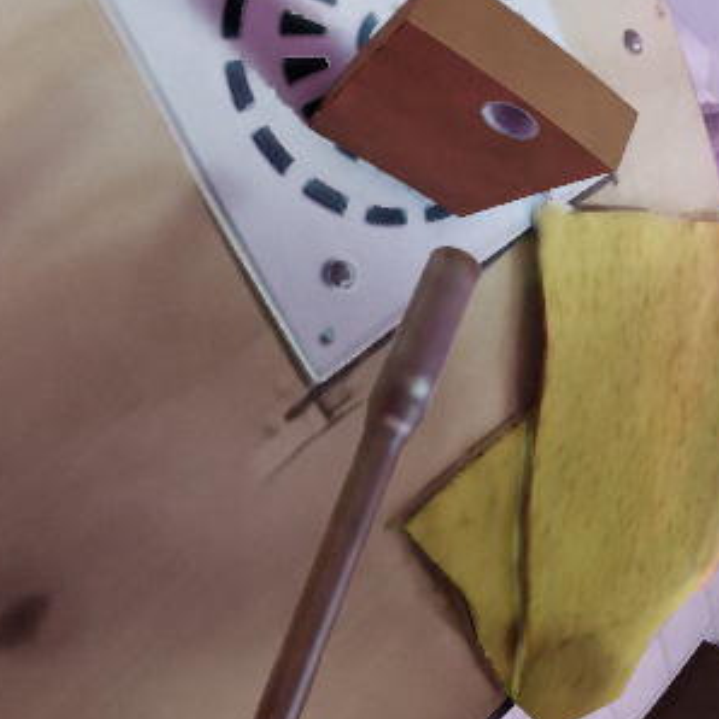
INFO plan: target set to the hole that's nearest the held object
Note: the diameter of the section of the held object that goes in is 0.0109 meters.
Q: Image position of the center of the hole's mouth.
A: [509, 120]

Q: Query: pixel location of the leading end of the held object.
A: [457, 259]

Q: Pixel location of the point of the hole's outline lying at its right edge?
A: [534, 131]

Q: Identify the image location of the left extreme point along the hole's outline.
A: [484, 109]

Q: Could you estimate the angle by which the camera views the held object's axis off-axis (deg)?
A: 62.1°

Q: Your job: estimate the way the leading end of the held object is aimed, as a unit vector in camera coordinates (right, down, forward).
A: [0.35, -0.92, 0.19]

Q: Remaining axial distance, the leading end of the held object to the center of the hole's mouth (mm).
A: 34.6 mm

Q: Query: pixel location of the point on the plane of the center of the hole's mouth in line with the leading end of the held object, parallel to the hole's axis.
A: [519, 125]

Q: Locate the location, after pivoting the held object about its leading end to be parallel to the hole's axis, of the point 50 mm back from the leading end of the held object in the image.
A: [356, 492]

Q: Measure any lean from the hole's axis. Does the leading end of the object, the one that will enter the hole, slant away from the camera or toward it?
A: away
